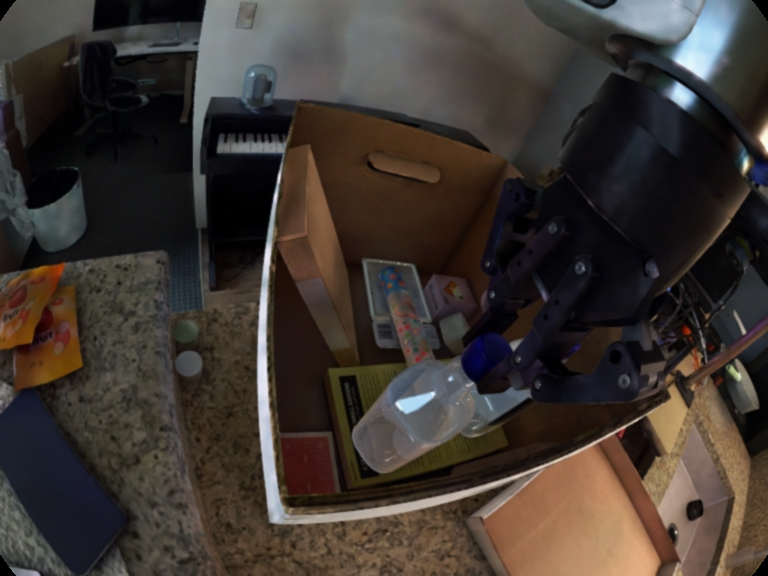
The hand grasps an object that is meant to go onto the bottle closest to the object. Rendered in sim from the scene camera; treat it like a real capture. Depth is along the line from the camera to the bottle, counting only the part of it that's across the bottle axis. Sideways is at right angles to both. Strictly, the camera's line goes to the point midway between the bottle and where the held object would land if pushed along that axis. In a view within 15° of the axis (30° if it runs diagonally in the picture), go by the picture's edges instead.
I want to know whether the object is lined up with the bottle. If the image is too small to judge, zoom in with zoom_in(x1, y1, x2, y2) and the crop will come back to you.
zoom_in(420, 320, 520, 420)
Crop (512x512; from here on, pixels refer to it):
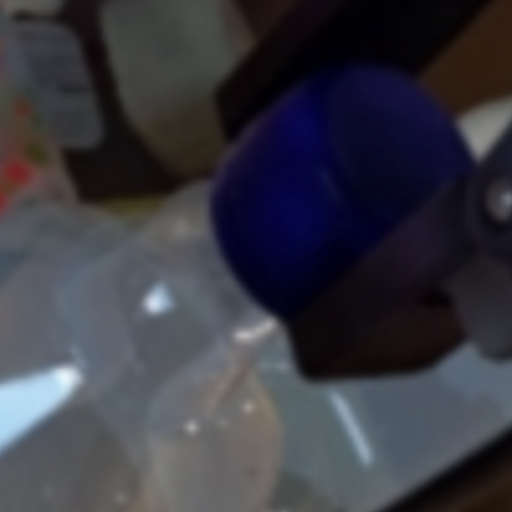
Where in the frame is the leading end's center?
(294, 241)
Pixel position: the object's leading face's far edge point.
(342, 193)
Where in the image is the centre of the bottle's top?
(239, 255)
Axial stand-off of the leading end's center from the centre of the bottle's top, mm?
4 mm
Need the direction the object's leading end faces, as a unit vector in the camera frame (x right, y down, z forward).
[-0.44, 0.63, 0.64]
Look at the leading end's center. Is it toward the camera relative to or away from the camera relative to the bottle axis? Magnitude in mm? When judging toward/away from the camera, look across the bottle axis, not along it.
away, 5 mm
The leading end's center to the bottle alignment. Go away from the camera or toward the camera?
toward
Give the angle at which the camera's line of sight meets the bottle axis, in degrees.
42.8 deg
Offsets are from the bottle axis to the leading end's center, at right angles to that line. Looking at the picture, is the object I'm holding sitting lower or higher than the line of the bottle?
lower
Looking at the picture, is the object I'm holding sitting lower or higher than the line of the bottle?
lower
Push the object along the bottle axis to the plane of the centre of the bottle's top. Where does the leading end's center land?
(278, 257)
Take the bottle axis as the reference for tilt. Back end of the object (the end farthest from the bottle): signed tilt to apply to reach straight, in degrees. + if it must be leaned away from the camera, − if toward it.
-6.9°
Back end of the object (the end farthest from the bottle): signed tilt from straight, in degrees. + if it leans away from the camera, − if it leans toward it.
6.9°
